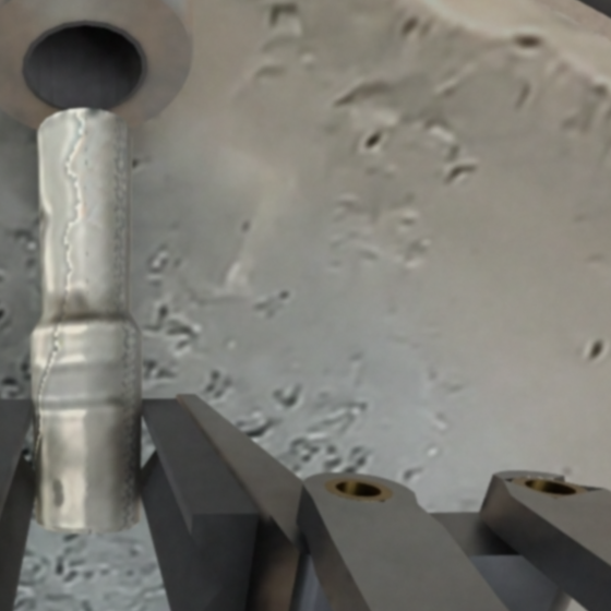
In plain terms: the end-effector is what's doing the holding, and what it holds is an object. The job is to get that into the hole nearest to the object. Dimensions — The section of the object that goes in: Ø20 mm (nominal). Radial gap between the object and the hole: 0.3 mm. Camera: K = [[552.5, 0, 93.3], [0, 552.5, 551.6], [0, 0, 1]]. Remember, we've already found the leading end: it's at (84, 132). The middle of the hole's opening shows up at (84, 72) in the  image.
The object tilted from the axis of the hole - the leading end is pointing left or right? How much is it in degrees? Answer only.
Right, 1°

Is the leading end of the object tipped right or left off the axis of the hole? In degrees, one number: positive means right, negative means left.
1

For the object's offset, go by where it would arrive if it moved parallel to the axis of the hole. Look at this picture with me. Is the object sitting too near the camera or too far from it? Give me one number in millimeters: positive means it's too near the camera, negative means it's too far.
-2.3 mm

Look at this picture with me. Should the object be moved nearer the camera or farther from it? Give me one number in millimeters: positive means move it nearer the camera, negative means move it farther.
+2.3 mm

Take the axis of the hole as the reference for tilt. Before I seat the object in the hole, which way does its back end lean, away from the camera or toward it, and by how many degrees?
Away from the camera, by 7 degrees.

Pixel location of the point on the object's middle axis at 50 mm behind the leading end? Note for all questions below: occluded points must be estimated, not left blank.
(87, 406)

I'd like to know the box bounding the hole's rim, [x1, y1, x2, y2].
[27, 25, 141, 110]

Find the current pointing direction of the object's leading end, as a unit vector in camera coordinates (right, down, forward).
[-0.01, -0.97, -0.24]

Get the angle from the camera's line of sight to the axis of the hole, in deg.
56°

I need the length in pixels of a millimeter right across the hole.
5.5

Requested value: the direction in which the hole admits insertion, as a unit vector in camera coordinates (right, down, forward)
[-0.03, -0.99, -0.12]

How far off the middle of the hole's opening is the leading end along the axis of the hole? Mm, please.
8.7 mm

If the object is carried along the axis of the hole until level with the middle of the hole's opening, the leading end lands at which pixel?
(83, 81)
